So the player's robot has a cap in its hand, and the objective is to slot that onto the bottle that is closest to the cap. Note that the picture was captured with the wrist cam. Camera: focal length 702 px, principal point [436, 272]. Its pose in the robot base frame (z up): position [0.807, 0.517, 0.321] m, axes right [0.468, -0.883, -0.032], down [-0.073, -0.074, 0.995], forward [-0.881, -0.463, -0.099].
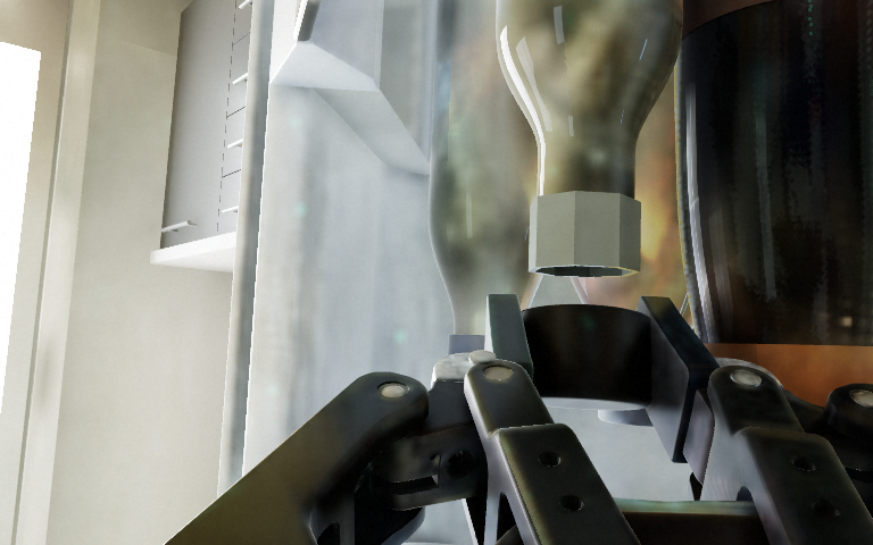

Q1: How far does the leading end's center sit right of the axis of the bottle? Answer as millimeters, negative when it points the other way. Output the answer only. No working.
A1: 0.2
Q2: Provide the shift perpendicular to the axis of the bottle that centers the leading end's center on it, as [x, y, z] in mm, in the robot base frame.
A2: [0.1, 0.3, 0.0]
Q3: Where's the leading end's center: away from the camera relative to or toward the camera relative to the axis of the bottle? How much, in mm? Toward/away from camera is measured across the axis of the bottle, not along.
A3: Can't tell exactly from this view: probably between 8.0 mm toward and 4.0 mm away. I'd look again from closer, or from another side.
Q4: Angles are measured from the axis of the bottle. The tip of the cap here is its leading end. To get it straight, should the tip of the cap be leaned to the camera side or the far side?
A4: Lean it 9° to the camera side.
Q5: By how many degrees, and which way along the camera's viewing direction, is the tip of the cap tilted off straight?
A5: 9° away from the camera
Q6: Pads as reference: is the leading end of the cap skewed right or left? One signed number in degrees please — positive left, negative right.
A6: -2
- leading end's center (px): [582, 317]
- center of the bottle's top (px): [582, 272]
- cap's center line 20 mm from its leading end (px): [581, 404]
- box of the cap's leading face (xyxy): [516, 303, 652, 329]
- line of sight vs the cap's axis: 79°
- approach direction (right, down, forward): [0.03, -0.99, 0.10]
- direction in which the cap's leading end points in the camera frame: [0.07, -0.97, 0.24]
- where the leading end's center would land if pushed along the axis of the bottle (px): [583, 272]
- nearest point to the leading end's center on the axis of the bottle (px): [581, 317]
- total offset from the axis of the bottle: 0.4 mm
